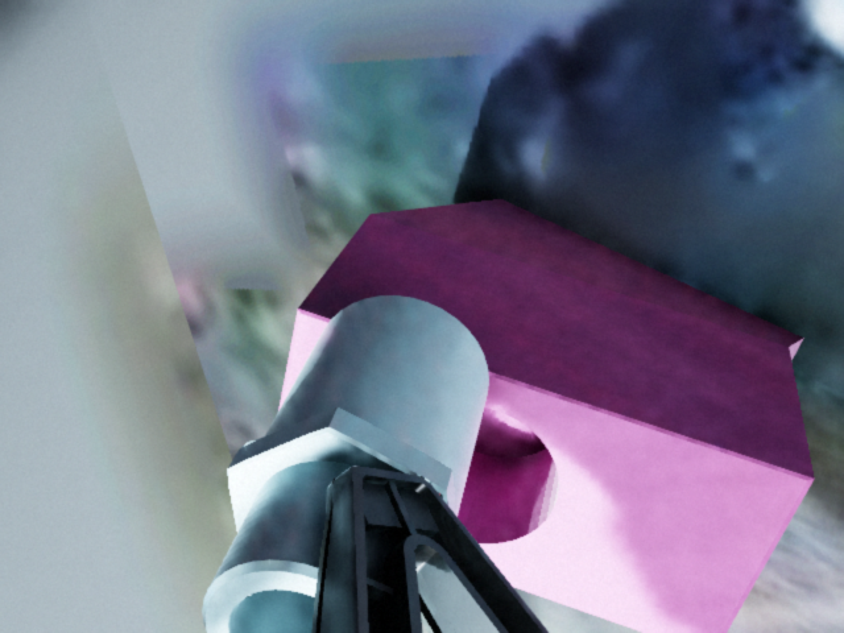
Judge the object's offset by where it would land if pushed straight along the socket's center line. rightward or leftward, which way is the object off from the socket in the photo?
leftward

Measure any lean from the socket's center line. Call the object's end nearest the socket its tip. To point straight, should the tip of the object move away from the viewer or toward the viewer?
away

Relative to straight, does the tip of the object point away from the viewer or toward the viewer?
toward

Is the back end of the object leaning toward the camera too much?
No

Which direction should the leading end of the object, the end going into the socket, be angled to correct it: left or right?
right

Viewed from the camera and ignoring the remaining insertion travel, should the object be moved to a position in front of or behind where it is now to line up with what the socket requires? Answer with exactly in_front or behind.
behind

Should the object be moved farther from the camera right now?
Yes

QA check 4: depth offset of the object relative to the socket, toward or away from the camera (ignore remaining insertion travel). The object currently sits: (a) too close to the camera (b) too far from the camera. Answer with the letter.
a
